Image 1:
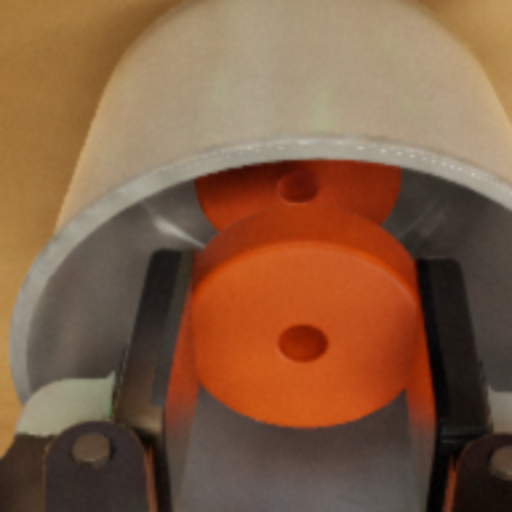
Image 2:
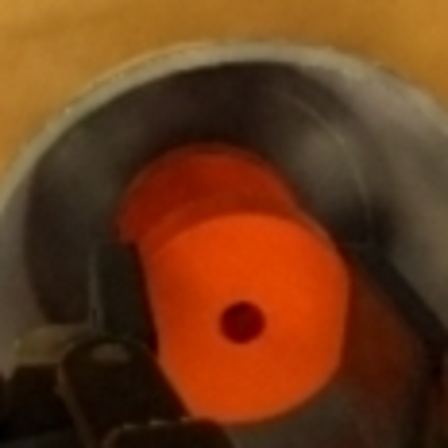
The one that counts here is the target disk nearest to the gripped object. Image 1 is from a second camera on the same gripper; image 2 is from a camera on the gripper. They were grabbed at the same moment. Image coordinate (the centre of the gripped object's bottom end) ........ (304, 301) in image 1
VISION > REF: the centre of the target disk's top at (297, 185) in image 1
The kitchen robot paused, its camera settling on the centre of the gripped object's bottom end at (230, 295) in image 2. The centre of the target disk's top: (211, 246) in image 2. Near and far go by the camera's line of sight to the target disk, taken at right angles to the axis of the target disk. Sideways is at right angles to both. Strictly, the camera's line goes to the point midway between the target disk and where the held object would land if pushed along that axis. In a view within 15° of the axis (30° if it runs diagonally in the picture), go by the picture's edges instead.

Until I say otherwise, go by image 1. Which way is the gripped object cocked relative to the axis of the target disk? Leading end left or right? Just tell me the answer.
right

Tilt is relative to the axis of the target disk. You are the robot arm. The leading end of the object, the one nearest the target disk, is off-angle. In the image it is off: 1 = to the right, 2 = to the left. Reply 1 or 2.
1

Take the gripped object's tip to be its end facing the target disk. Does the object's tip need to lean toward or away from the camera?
It needs to lean toward the camera.

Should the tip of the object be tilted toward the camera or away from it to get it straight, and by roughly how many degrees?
Toward the camera, 6°

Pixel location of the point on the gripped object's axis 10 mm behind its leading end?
(303, 344)

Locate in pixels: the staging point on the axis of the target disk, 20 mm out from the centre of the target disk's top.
(301, 262)

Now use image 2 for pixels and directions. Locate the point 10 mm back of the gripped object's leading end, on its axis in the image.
(241, 323)

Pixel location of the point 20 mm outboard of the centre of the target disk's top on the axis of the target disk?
(224, 280)

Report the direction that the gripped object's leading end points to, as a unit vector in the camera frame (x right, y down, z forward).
[-0.02, -0.37, 0.93]

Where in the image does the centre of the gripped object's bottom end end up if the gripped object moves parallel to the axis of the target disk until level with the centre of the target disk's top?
(210, 245)

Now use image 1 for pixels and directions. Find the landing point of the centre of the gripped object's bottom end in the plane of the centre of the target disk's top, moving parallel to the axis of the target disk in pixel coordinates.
(298, 186)
